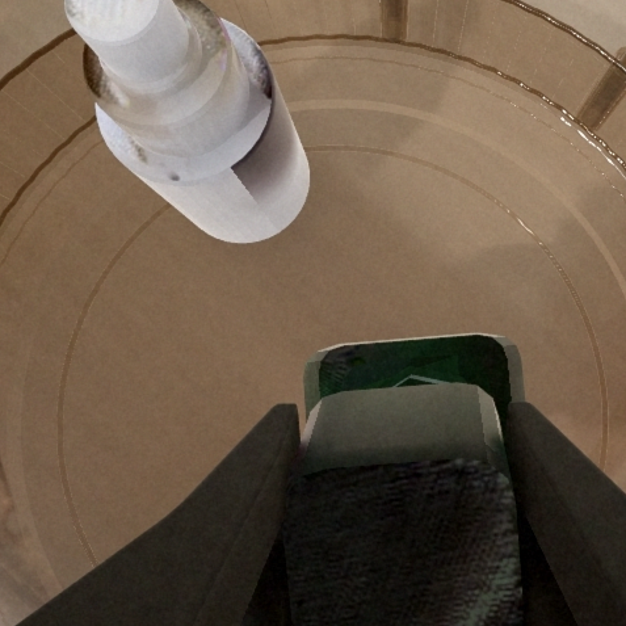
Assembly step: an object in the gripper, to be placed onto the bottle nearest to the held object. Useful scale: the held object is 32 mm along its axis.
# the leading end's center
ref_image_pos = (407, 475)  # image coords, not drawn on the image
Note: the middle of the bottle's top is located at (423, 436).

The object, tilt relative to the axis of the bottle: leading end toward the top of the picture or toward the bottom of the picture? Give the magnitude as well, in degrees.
Up, 14°

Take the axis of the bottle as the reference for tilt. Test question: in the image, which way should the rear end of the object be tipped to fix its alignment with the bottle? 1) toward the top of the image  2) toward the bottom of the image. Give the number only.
1

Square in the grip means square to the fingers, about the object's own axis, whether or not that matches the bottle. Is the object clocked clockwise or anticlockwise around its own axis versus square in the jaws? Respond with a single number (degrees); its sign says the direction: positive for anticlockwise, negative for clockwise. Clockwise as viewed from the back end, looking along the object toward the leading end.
5

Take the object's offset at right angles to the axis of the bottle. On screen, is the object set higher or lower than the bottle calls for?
lower

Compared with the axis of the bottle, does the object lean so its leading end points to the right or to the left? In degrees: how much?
Right, 1°
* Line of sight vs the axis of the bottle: 3°
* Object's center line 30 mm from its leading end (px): (403, 560)
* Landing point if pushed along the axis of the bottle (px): (406, 471)
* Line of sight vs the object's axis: 20°
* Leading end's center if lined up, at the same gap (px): (424, 438)
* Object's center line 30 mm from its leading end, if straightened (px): (409, 499)
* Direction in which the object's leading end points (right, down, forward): [0.02, -0.11, 0.99]
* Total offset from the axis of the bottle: 6.3 mm
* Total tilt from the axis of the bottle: 14°
